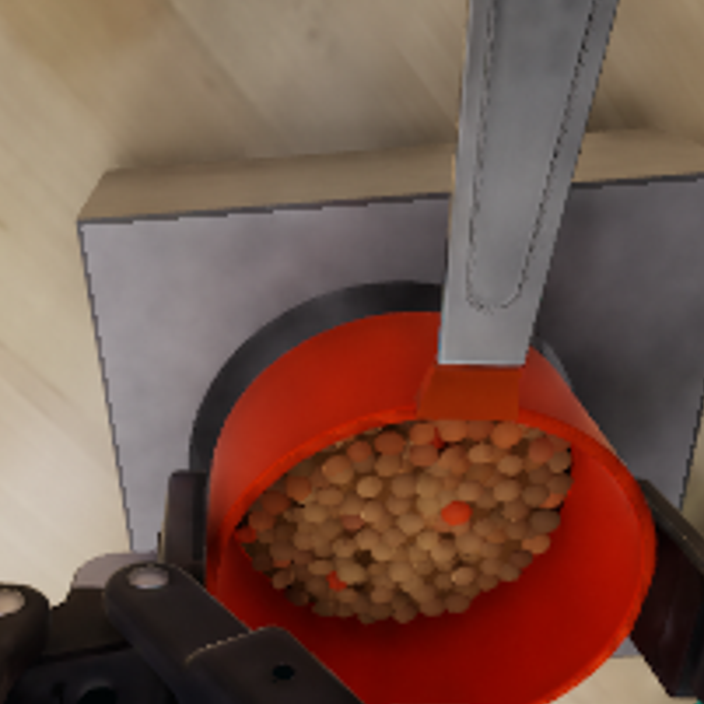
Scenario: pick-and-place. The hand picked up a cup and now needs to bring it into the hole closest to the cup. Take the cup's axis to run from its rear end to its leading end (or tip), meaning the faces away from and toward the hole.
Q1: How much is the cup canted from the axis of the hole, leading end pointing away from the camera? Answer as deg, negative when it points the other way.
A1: -4

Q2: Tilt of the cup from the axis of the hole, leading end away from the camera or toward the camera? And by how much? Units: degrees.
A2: Toward, 4°
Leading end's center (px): (395, 480)
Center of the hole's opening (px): (382, 469)
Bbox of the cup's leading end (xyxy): [211, 310, 582, 614]
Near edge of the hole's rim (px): (331, 290)
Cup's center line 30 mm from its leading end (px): (423, 582)
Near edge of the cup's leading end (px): (350, 319)
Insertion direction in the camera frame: [0.00, -0.51, 0.86]
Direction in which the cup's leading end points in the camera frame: [-0.01, -0.57, 0.82]
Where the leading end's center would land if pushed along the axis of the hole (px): (390, 464)
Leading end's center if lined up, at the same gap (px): (387, 485)
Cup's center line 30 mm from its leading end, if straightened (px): (422, 573)
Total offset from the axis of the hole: 0.2 cm
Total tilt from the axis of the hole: 4°
